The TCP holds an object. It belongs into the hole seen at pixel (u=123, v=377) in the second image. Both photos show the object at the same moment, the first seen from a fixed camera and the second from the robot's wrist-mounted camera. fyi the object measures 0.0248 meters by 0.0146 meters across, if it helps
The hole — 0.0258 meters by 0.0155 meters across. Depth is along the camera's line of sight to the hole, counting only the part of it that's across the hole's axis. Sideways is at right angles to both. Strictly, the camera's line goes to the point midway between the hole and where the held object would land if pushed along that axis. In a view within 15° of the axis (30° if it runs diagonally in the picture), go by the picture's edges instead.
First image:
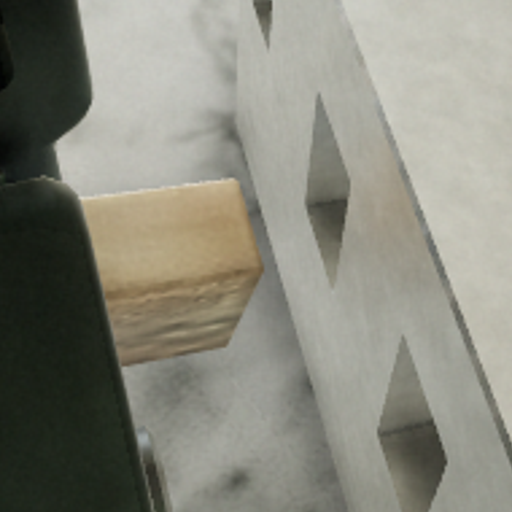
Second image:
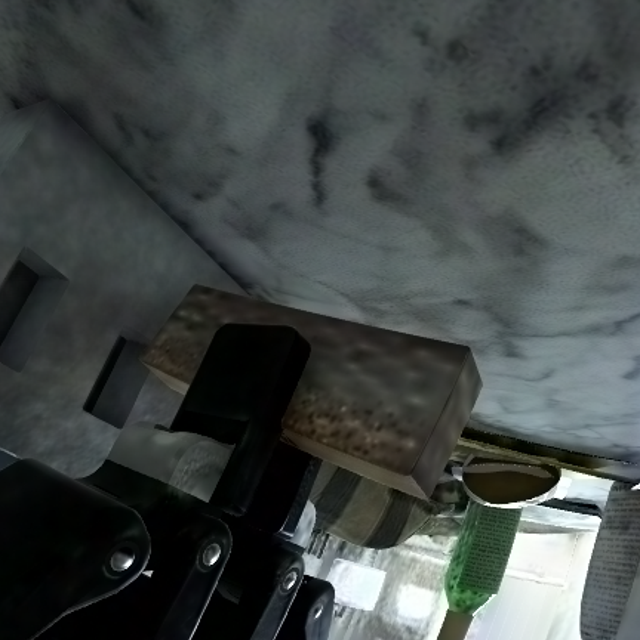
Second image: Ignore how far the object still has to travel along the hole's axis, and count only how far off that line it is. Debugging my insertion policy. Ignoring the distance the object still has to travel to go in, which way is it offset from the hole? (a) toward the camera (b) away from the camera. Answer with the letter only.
b
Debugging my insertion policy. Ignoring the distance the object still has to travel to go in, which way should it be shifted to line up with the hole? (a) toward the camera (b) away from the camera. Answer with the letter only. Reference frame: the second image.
a
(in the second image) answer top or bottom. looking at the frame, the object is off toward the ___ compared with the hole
top
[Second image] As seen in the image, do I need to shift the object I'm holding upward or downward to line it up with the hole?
downward
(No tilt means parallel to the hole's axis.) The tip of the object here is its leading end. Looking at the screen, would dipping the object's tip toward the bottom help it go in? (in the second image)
Yes
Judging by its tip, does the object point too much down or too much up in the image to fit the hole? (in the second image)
up
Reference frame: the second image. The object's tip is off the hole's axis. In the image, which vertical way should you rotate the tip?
Down
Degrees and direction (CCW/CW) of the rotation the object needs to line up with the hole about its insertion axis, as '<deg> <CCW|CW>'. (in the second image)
7.5 CCW
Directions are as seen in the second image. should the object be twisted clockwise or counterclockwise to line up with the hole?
counterclockwise
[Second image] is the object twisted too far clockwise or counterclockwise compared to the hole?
clockwise
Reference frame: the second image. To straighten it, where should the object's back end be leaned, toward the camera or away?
It should be leaned away from the camera.
